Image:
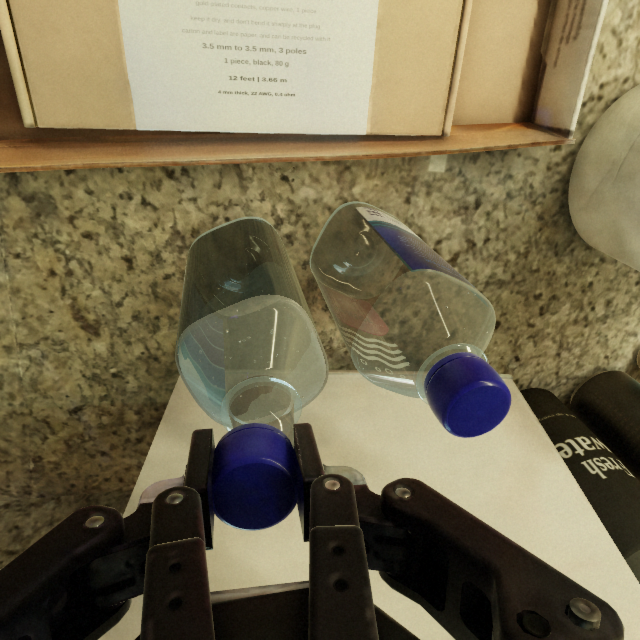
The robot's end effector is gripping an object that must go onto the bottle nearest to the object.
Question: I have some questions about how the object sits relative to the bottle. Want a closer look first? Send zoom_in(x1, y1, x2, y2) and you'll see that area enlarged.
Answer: zoom_in(150, 390, 310, 550)
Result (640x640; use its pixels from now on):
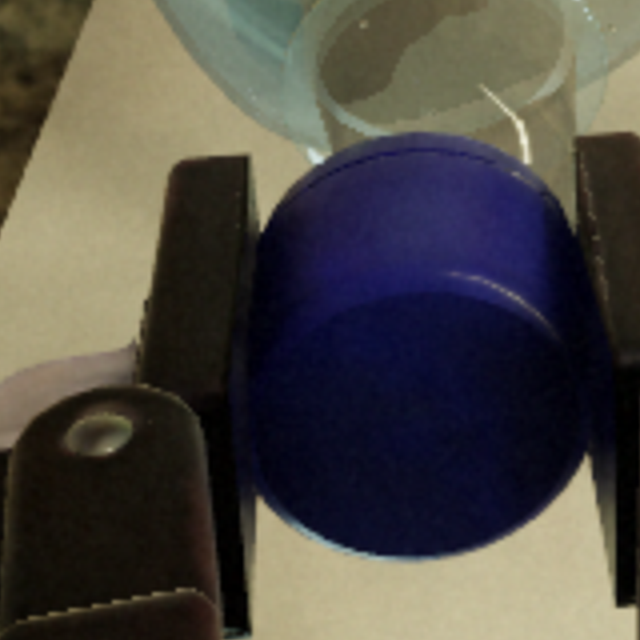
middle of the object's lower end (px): (416, 264)
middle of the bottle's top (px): (464, 210)
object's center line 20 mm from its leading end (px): (418, 414)
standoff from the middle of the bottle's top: 6.1 mm
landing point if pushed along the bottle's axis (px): (411, 216)
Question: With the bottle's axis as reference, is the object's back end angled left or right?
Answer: left
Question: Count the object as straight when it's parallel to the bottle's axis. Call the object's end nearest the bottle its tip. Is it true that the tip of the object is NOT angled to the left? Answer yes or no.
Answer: yes
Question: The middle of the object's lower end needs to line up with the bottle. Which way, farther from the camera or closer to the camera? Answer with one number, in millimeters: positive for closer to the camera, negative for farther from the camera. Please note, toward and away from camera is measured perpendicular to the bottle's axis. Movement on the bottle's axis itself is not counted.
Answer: -0.3
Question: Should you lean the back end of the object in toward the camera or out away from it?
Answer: away
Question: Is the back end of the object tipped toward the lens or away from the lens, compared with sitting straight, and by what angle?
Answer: Toward the lens, 10°
